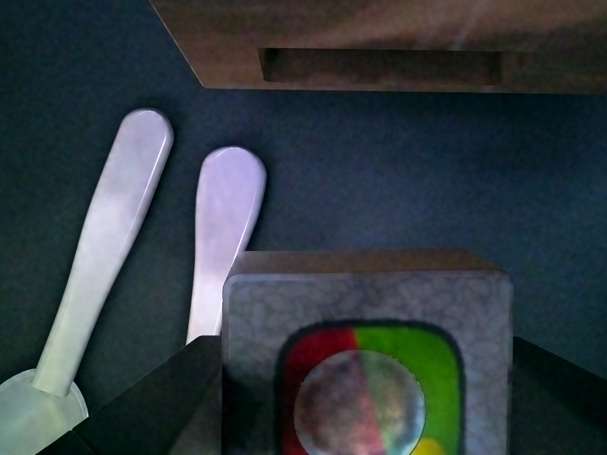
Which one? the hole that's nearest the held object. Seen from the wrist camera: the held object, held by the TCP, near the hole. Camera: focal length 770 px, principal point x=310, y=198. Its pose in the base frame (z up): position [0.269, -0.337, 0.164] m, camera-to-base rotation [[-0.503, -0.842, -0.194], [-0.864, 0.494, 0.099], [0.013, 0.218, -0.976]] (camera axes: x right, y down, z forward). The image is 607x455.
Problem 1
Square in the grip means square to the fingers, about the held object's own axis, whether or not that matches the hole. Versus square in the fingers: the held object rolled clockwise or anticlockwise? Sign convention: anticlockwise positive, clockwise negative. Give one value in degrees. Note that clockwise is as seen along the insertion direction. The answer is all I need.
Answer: 0
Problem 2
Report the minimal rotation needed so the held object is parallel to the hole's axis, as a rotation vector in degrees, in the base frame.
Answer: [3, 6, -1]
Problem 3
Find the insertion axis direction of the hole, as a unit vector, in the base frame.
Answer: [0.82, -0.50, -0.27]
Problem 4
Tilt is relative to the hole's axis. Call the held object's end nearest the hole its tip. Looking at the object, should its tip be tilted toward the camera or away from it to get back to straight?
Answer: away
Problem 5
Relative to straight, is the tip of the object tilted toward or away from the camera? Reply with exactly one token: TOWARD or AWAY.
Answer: TOWARD
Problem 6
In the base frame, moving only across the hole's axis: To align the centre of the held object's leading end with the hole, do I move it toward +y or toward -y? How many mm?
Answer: 3 mm -y
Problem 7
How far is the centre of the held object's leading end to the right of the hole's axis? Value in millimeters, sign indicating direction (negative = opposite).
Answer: -4
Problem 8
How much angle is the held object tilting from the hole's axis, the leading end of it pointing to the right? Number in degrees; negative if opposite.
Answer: 0
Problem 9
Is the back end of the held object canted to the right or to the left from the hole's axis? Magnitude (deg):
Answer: 0°
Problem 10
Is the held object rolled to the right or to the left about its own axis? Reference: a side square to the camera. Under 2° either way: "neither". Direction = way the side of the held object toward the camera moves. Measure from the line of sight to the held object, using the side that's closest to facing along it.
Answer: right
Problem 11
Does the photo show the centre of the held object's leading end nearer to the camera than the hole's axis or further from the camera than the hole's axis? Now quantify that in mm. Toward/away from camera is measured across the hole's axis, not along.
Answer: 8 mm nearer
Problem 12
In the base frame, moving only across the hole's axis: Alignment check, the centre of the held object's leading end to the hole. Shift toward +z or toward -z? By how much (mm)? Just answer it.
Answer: 7 mm -z
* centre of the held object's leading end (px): x=361, y=257
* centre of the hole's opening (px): x=390, y=68
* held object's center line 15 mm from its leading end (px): x=361, y=363
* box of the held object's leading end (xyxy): [223, 246, 514, 271]
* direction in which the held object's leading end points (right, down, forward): [0.00, -1.00, -0.07]
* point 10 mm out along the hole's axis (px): x=389, y=134
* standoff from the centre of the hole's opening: 28 mm
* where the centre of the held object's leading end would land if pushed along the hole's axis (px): x=363, y=56
